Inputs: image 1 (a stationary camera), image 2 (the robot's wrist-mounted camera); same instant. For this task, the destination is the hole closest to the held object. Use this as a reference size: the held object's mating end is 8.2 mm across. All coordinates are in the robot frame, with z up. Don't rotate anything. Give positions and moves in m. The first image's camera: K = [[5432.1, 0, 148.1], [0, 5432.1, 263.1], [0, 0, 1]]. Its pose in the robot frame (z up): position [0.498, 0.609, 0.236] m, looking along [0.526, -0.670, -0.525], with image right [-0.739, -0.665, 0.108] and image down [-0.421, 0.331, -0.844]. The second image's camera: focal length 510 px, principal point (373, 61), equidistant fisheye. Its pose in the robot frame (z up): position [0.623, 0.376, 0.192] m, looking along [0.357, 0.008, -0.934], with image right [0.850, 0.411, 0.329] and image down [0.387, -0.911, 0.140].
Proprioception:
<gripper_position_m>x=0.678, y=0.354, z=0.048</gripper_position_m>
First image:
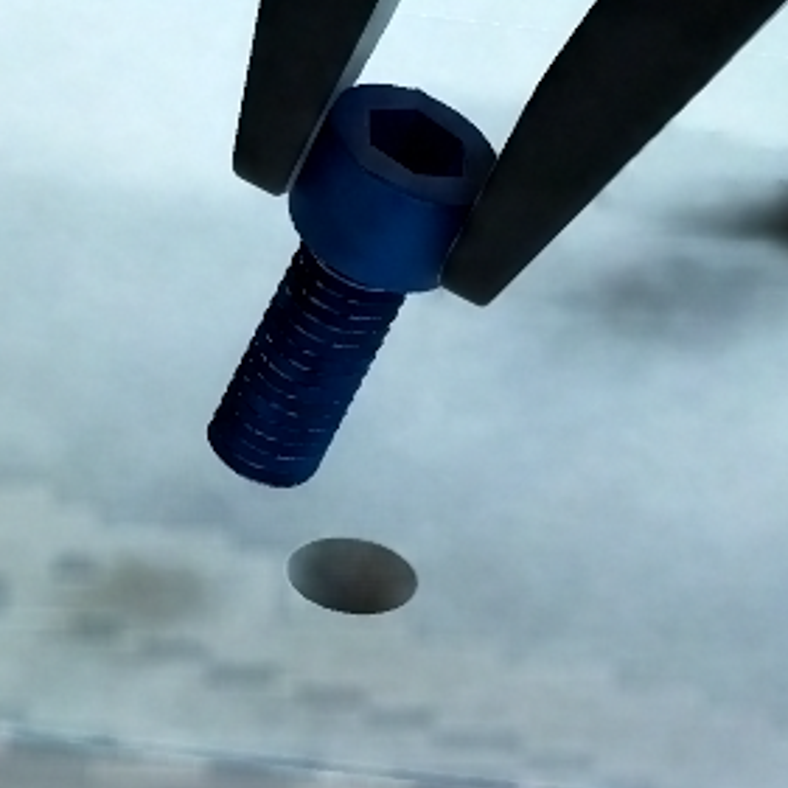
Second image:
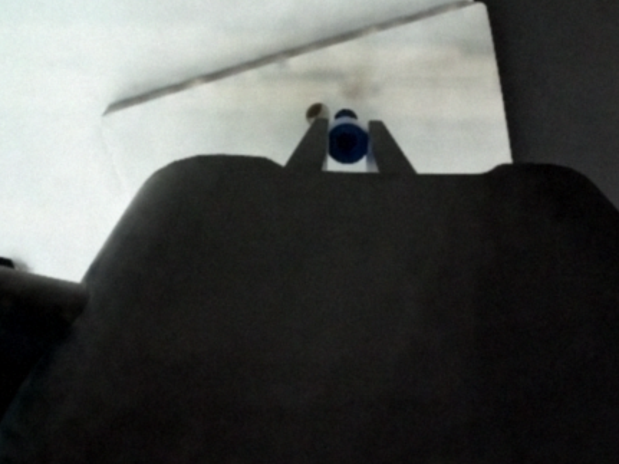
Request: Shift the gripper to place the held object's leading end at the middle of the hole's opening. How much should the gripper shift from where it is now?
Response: x=-0.007, y=-0.003, z=-0.008
